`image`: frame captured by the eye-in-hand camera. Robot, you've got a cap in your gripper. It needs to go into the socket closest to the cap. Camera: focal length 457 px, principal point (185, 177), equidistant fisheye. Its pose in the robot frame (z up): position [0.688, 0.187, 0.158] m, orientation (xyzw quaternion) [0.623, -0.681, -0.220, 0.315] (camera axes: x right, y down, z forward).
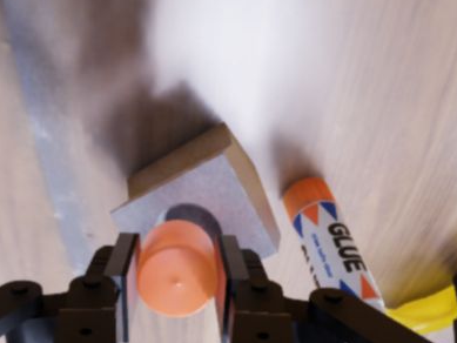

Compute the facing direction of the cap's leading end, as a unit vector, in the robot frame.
[-0.54, -0.12, -0.83]
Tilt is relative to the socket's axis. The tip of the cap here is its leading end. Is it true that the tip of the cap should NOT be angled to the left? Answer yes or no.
yes
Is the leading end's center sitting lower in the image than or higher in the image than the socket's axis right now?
Lower
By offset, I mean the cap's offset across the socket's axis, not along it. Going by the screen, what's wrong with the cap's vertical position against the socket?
It's low
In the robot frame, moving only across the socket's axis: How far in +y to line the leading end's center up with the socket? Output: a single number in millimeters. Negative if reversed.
-0.4
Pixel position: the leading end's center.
(177, 254)
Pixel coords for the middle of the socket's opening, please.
(187, 237)
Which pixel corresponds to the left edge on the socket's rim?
(154, 234)
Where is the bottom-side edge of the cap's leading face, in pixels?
(177, 287)
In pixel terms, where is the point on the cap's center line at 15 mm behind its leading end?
(176, 271)
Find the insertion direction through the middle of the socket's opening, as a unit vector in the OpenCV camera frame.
[0.25, -0.20, 0.95]
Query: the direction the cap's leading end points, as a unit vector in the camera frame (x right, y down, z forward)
[0.00, -0.20, 0.98]
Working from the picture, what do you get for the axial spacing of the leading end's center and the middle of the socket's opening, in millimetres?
14.5
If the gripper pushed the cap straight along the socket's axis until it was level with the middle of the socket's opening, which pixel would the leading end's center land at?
(187, 241)
